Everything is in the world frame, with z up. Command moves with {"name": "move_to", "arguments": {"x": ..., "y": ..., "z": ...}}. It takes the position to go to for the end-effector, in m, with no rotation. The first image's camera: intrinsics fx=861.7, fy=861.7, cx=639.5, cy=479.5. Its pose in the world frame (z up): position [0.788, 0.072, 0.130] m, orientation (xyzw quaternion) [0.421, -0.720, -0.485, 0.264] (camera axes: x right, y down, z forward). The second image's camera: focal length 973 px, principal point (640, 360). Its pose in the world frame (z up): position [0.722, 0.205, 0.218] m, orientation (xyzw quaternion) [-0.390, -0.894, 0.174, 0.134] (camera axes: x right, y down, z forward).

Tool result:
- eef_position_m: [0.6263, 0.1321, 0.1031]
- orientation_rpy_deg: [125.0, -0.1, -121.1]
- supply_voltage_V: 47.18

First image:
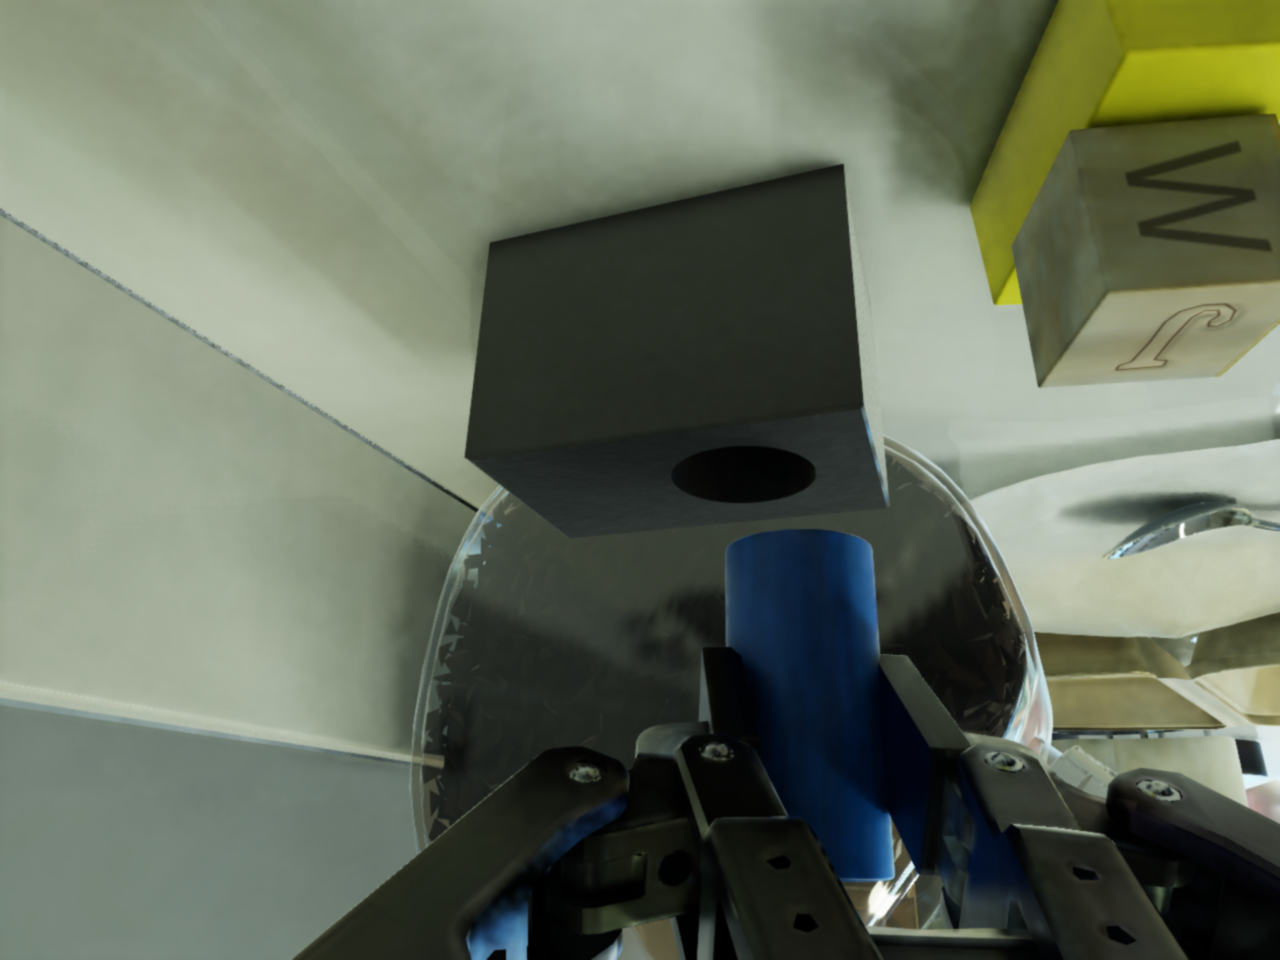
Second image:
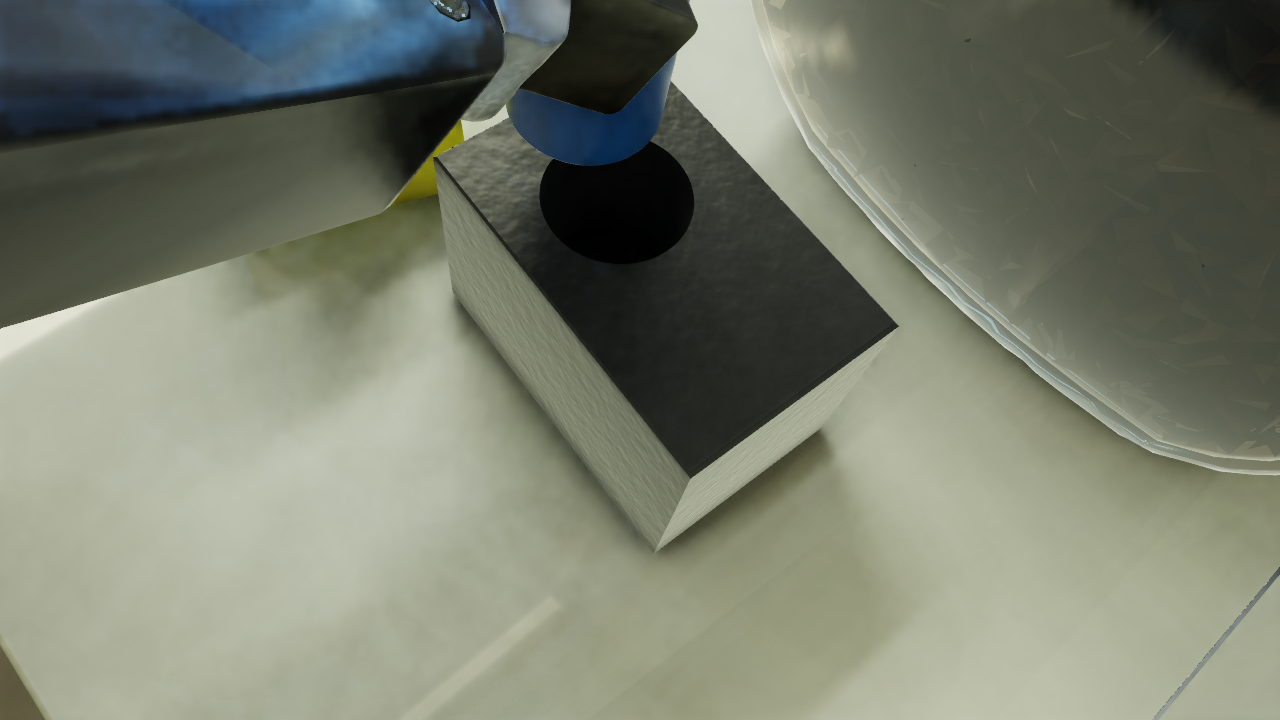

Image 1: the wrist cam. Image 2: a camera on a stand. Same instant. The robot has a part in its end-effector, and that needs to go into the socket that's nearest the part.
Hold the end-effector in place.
{"name": "move_to", "arguments": {"x": 0.6263, "y": 0.1321, "z": 0.1031}}
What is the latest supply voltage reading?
47.18 V
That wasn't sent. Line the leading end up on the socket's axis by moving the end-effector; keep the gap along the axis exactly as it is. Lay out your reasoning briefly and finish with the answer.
Now at [0.6263, 0.1321, 0.1031]
Move by [0.0009, 0.0112, 0.0000]
x: 0.6263 + 0.0009 = 0.6272
y: 0.1321 + 0.0112 = 0.1433
z: 0.1031 + 0.0000 = 0.1031
Answer: {"name": "move_to", "arguments": {"x": 0.6272, "y": 0.1433, "z": 0.1031}}
